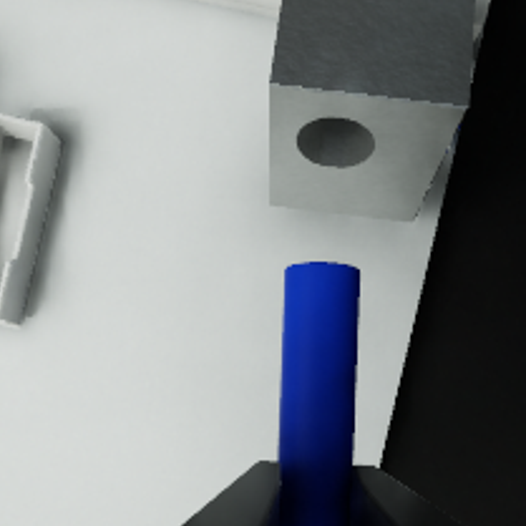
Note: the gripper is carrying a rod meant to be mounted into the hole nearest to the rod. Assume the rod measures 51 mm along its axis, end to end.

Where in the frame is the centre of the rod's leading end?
(322, 267)

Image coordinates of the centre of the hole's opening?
(335, 144)

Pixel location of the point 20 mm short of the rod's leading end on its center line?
(318, 373)

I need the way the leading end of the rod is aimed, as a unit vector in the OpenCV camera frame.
[0.04, -1.00, 0.01]

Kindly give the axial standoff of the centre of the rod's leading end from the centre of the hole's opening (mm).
33.4

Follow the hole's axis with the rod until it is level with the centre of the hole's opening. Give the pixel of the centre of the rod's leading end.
(340, 113)

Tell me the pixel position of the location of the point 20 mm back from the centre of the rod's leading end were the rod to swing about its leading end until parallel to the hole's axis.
(310, 369)

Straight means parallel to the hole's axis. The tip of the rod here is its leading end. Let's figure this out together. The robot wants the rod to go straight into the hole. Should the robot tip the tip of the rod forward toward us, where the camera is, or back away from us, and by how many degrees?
Back away from us, 13 degrees.

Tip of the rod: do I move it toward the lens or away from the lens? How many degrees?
Away from the lens, 13°

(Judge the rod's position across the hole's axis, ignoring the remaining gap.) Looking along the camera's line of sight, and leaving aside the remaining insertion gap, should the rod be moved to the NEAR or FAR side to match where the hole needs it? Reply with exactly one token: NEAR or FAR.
FAR

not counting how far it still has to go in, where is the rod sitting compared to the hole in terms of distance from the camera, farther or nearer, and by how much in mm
nearer, 9.8 mm

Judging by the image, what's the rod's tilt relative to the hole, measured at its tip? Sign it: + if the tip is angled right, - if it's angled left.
-4°

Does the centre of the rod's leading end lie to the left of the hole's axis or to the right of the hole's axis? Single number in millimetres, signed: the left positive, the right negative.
-0.3
